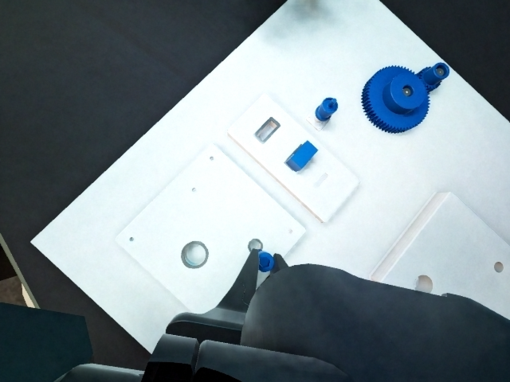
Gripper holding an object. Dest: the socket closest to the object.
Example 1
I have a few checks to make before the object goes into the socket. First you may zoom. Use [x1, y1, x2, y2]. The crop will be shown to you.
[220, 190, 320, 290]
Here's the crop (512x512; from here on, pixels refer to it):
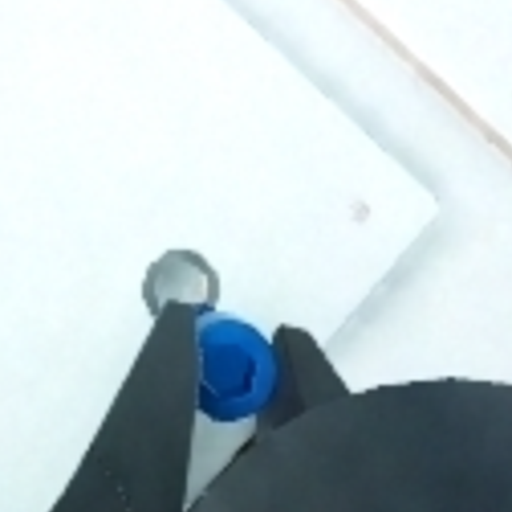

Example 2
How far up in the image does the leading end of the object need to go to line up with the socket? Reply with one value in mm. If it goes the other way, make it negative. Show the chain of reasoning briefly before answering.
Leading end at (198, 330), socket at (181, 289)
Gap along the axis ≈ 4.3 mm
Pushed straight in, it lands at (196, 324)
Its miss has a component of 34.7 px down in the image
Scale that way ≈ 6.38 px/mm
Offset = 34.7 / 6.38 = 5.4 mm
=> 5.4

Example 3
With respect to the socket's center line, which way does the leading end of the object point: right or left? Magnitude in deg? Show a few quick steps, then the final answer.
Leading end at (198, 330)
20 mm back along its center line: (220, 355)
If it were straight, that would be at (213, 364)
The difference has a component of 6.9 px right
At about 7.21 px/mm, that's 6.9 / 7.21 = 1.0 mm
Its rear end leans asin(1.0 / 20) = 3° that way, so its leading end points left
=> Left, 3 degrees

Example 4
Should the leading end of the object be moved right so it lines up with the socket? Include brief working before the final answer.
Leading end at (198, 330), socket at (181, 289)
Gap along the axis ≈ 4.3 mm
Pushed straight in, it lands at (196, 324)
Its miss has a component of 14.9 px right
Scale that way ≈ 6.17 px/mm
Offset = 14.9 / 6.17 = 2.4 mm
=> No

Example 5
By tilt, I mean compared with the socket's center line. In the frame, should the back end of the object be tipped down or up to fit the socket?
down

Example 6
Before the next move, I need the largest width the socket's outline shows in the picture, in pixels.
56 px

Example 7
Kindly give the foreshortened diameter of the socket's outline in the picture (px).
54 px

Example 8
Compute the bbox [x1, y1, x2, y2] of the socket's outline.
[153, 261, 208, 317]

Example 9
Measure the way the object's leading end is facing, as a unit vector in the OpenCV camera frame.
[-0.13, 0.14, 0.98]

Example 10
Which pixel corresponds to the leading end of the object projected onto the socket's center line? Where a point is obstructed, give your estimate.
(183, 295)
